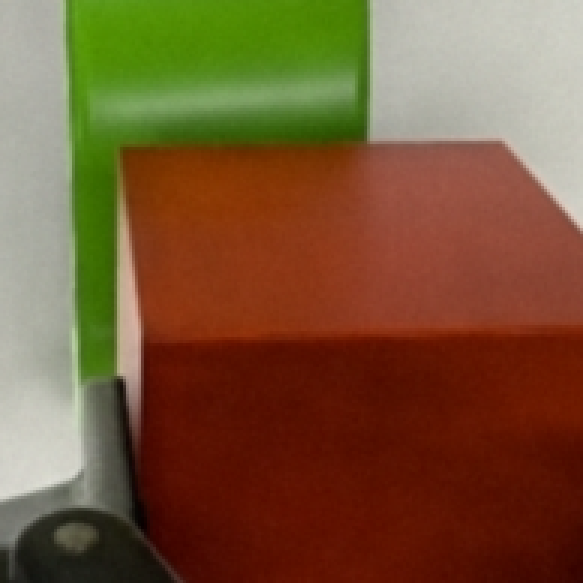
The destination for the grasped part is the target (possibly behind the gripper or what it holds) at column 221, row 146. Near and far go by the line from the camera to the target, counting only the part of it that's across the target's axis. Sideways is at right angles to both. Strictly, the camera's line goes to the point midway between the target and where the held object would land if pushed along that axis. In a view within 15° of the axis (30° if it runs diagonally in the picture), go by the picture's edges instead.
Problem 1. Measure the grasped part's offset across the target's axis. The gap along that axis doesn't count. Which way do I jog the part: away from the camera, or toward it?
toward

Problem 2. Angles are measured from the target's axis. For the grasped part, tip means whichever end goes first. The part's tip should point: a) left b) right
a

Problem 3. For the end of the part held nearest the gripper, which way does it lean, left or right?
left

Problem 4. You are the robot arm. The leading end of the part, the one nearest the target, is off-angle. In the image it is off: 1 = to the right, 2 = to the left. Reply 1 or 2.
1

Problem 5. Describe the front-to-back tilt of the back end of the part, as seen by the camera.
Leaning away from the camera

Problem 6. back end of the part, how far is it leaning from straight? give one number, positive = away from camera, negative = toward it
+5°

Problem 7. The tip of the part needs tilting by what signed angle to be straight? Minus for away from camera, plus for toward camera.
-5°
